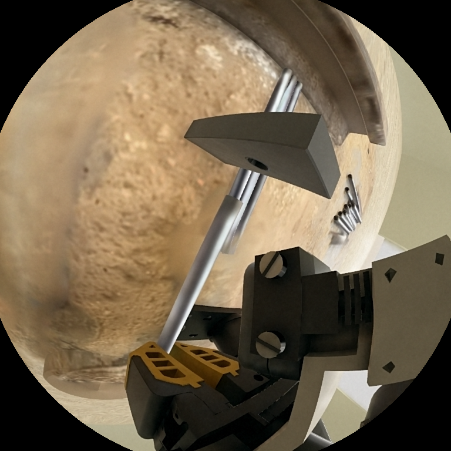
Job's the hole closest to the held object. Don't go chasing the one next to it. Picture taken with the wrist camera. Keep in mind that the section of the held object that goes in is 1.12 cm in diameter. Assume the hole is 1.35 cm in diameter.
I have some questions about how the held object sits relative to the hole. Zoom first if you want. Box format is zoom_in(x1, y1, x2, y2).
zoom_in(180, 140, 340, 300)
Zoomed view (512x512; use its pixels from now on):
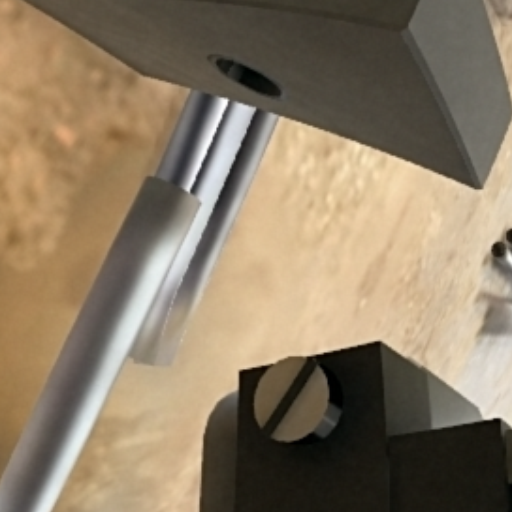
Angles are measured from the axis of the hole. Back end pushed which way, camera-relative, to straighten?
Away from the camera.
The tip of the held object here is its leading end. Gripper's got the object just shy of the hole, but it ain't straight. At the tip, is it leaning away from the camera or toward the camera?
Away
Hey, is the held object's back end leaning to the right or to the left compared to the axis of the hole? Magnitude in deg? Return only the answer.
2° right
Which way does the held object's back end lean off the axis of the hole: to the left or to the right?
right
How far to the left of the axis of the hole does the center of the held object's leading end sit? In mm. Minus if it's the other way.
2.5
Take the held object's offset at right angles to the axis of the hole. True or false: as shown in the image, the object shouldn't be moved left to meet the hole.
True
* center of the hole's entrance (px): (248, 77)
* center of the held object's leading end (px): (173, 190)
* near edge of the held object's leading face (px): (175, 184)
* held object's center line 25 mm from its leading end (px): (112, 315)
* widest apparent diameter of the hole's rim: 75 px
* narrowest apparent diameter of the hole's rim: 18 px
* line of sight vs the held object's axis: 80°
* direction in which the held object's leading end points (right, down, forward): [0.44, -0.90, 0.02]
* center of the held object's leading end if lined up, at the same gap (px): (185, 197)
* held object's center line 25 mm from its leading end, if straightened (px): (111, 310)
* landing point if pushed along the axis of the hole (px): (236, 71)
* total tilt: 10°
